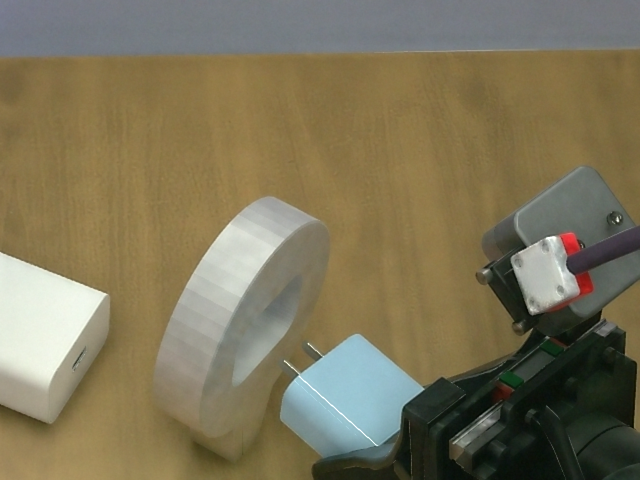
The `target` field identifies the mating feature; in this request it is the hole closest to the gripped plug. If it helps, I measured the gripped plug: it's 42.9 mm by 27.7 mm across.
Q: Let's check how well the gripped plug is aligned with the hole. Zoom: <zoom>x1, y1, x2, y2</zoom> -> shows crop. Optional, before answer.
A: <zoom>170, 180, 470, 480</zoom>
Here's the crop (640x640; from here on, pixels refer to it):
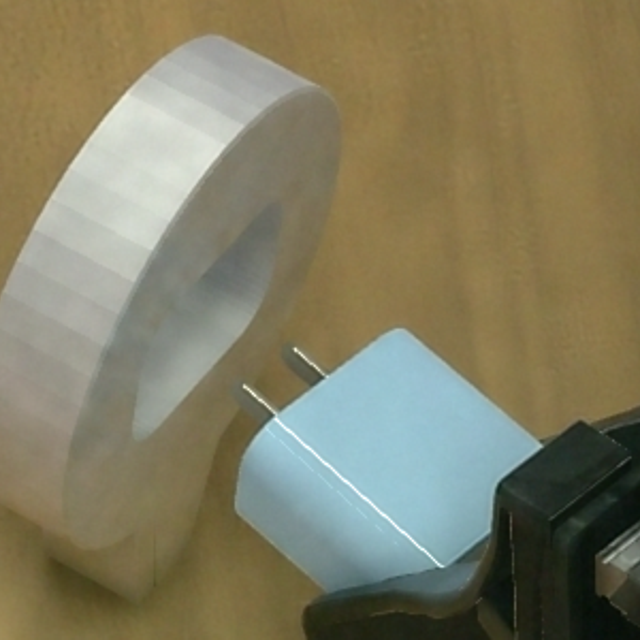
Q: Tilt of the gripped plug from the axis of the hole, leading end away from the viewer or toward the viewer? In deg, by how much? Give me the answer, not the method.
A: 6 degrees away
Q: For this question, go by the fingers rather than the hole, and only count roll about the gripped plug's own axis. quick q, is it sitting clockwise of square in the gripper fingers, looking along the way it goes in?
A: no
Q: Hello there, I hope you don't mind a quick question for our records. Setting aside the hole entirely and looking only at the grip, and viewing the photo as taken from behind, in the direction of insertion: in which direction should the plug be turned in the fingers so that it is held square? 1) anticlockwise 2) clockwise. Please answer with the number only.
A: 2
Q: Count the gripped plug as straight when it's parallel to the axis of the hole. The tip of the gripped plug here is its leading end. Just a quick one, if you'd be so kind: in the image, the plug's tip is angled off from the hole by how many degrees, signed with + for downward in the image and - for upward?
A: -12°
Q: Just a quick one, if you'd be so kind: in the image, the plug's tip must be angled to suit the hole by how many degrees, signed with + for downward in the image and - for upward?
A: +12°
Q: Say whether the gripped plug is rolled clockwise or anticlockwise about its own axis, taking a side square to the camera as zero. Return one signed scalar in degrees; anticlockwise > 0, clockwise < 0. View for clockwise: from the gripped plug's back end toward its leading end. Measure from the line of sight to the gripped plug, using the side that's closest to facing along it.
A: -31
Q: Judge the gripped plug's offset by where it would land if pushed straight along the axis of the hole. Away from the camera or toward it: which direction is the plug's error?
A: Away from the camera.
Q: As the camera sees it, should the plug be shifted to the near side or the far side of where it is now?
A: the near side
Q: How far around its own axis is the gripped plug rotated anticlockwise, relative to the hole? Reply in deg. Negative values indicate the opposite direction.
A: +6
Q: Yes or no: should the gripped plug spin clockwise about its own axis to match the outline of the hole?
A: Yes
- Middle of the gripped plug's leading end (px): [258, 366]
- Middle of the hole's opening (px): [208, 320]
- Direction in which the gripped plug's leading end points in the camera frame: [-0.71, -0.59, 0.40]
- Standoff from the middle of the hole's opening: 10 mm
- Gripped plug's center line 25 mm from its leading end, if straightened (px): [377, 430]
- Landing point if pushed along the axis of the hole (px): [210, 340]
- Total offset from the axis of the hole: 8 mm
